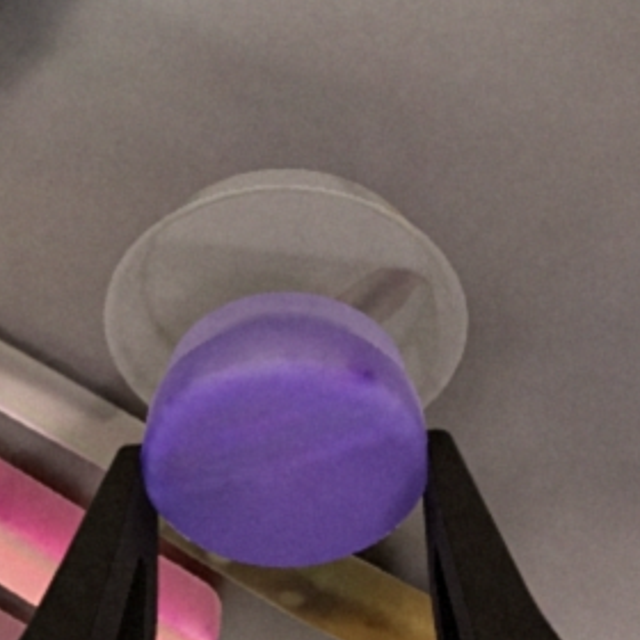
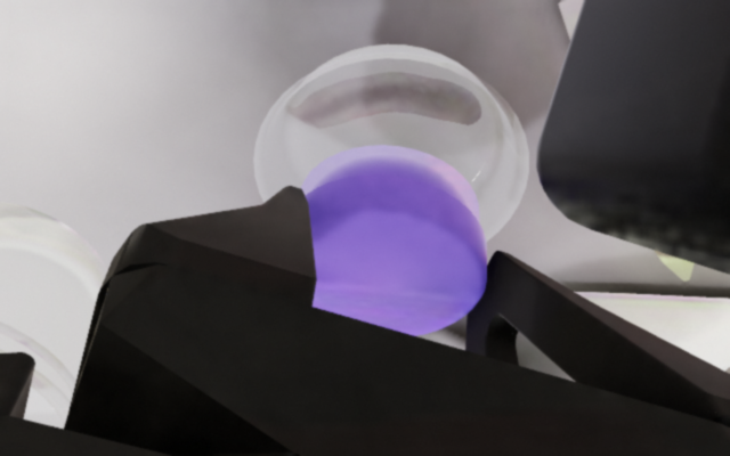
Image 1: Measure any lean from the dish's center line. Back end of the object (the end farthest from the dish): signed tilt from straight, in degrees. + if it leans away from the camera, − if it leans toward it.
-7°

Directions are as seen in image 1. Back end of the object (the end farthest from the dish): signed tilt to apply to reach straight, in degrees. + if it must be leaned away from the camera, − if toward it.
7°

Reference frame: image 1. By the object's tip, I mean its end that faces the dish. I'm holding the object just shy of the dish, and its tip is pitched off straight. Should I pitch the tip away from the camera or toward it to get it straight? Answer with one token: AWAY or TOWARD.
TOWARD
